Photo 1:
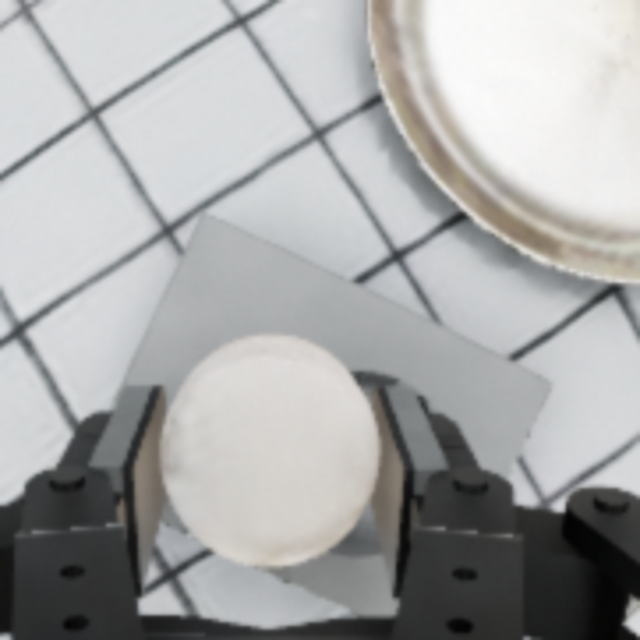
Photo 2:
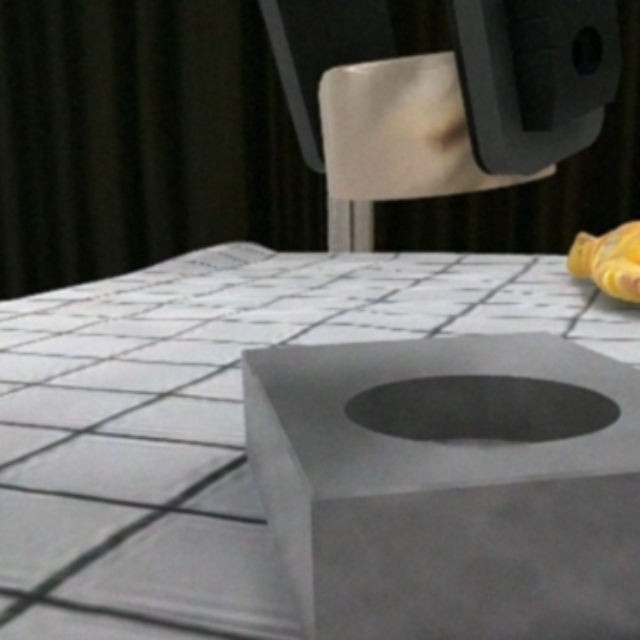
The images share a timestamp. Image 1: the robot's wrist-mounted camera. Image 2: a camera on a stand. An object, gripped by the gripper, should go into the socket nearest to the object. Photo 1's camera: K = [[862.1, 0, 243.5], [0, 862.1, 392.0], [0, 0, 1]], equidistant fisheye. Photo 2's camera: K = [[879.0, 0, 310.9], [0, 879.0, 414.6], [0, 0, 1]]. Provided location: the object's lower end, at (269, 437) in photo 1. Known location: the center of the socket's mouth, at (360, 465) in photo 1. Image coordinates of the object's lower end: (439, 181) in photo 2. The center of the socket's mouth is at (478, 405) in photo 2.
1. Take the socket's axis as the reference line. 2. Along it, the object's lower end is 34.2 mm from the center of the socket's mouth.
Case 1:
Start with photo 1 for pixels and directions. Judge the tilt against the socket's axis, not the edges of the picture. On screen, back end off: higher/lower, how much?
Lower, 7°
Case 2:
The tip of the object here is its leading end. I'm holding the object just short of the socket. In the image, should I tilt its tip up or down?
Down
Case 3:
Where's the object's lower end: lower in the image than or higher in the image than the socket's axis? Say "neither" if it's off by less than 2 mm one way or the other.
higher
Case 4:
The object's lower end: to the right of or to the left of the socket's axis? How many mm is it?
left, 20.1 mm
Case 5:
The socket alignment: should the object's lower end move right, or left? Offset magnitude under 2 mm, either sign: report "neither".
right
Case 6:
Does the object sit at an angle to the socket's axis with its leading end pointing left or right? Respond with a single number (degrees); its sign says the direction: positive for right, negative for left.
-1
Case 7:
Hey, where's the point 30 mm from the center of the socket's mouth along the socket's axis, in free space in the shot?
(373, 486)
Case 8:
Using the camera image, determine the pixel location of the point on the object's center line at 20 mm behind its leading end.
(269, 464)
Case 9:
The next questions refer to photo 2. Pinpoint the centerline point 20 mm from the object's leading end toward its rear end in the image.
(431, 56)
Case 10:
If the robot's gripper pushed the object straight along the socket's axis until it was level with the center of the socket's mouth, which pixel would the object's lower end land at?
(437, 374)
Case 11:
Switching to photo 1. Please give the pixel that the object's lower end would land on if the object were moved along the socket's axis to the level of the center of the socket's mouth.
(273, 422)
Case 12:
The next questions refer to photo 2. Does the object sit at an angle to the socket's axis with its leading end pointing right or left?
right
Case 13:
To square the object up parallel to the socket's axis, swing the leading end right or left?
left
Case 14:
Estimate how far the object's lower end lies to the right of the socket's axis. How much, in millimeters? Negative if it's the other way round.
-6.9
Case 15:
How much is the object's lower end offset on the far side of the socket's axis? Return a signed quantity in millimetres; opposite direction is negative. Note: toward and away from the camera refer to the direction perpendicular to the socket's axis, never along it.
21.4
